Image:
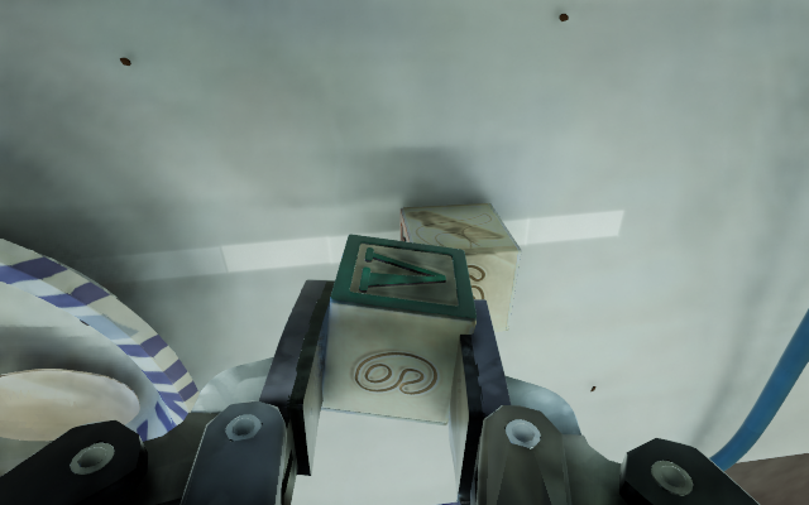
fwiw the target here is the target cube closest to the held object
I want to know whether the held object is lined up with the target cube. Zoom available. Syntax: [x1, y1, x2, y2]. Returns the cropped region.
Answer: [150, 65, 590, 505]
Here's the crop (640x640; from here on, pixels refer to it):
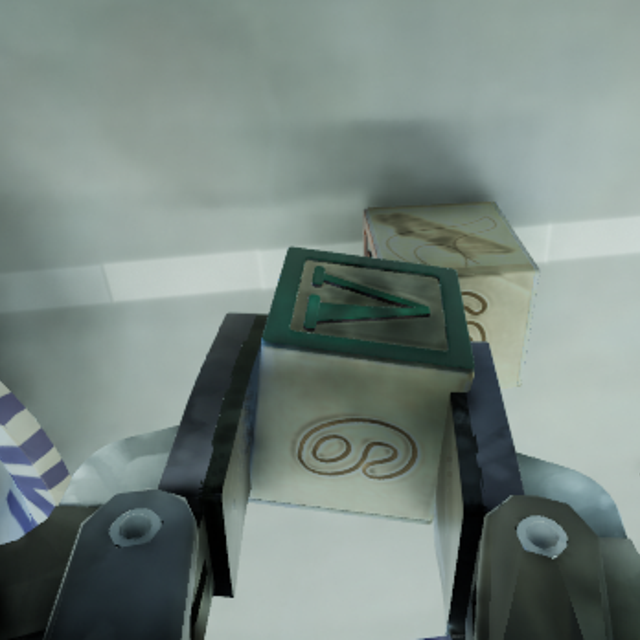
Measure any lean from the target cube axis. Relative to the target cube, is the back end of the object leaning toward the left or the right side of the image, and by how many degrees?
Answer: Toward the left side, 7 degrees
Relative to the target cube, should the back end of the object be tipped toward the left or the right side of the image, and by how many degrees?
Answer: Toward the right side, 7 degrees
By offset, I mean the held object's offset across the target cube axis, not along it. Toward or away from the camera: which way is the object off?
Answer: Toward the camera
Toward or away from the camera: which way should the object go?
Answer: Away from the camera
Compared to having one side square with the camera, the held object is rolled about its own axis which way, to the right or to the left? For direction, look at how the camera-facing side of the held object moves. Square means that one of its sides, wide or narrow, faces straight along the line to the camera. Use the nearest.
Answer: right
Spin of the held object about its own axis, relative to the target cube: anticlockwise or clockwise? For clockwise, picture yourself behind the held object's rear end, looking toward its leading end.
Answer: clockwise
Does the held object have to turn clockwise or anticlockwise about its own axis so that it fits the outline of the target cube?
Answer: anticlockwise
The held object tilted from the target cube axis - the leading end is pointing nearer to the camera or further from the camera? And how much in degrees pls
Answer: 8° further
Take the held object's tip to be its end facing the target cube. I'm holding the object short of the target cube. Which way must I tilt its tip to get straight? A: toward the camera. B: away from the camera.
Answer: A
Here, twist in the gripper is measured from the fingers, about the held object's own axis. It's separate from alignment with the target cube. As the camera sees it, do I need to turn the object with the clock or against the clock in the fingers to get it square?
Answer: against
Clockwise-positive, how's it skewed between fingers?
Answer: +8°
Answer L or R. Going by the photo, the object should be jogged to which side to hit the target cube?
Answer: R
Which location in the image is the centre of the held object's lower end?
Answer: [359, 329]
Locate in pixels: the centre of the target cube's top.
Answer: [457, 338]
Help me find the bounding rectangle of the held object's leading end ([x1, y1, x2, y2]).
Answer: [271, 242, 457, 407]
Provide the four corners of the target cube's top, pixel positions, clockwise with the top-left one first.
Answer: [382, 278], [542, 268], [521, 389], [380, 401]
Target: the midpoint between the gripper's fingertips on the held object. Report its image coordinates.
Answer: [360, 370]
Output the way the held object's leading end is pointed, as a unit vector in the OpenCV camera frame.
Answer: [0.03, -0.46, 0.89]
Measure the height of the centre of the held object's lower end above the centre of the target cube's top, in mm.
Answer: 4.9
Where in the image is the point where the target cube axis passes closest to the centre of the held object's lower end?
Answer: [463, 353]
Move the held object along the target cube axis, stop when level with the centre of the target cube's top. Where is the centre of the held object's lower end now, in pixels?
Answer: [356, 314]
